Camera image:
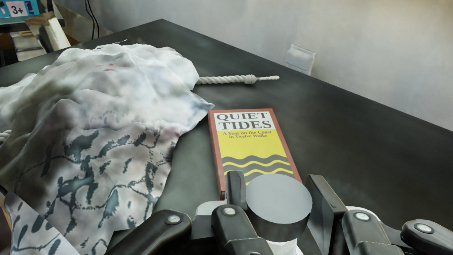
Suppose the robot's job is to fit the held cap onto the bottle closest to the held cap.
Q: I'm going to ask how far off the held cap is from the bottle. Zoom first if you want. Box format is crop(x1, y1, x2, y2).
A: crop(230, 135, 350, 255)
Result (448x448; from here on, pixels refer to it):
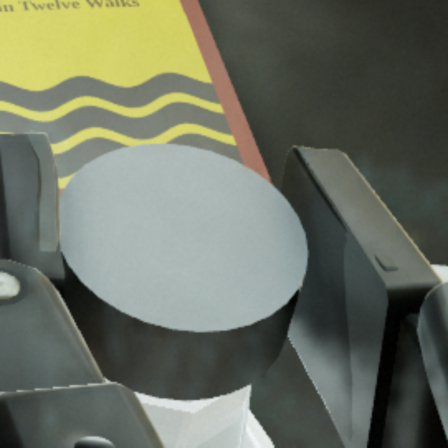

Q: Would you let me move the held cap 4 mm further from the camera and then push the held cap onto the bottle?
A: Yes. It's already straight, so go ahead.

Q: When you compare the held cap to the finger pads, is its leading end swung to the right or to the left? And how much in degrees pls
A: 0 degrees
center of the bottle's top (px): [162, 331]
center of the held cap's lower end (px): [166, 298]
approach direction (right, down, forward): [-0.07, 0.80, 0.59]
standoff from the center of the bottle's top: 10 mm
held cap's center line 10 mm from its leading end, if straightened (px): [179, 242]
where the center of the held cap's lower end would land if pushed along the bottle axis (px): [154, 351]
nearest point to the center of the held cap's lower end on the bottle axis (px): [174, 278]
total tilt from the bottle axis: 1 degree
